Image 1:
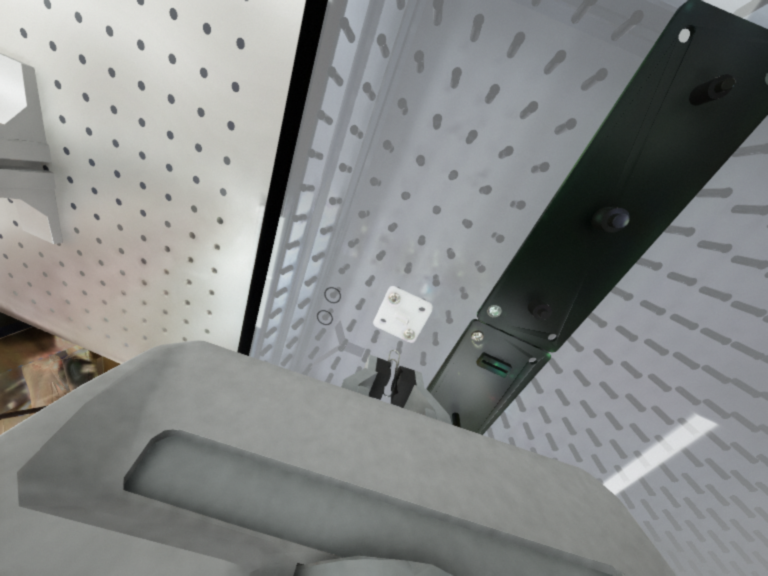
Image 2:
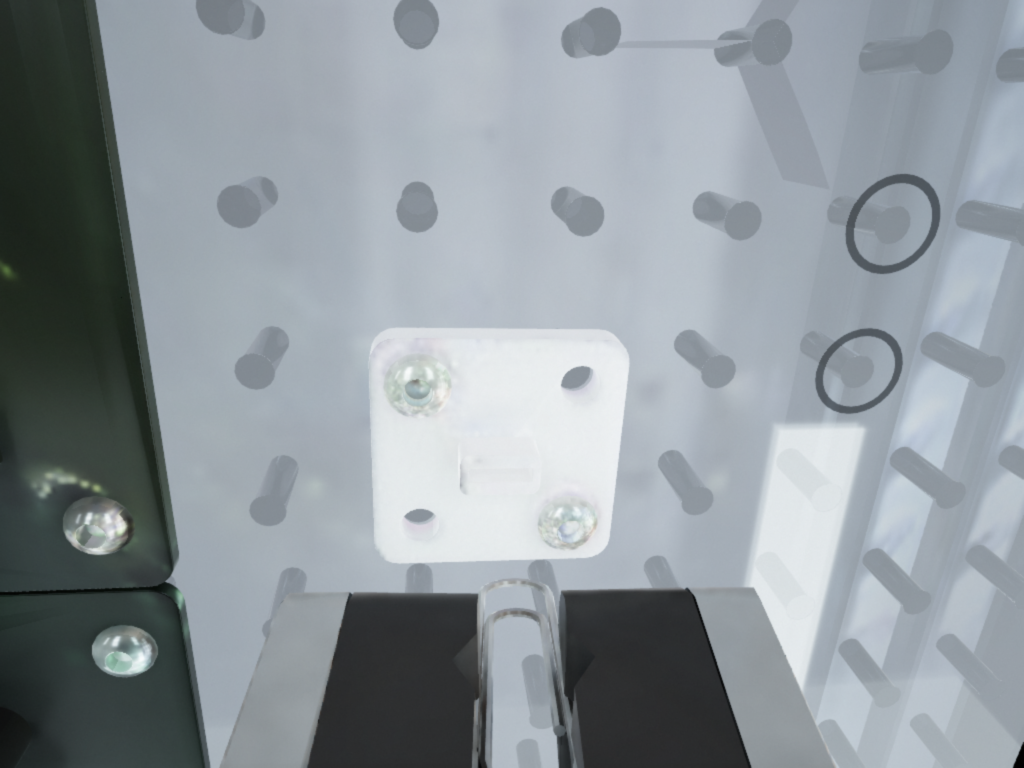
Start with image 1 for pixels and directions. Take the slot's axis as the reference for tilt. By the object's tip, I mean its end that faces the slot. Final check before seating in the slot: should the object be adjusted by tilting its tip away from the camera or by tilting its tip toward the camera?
It should be adjusted by tilting its tip 17.1° away from the camera.
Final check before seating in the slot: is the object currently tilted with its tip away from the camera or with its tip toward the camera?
It is tilted with its tip 17.1° toward the camera.
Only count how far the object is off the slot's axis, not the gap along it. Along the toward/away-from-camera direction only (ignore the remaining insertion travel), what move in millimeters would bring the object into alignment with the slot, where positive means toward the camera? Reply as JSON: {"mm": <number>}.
{"mm": 6}
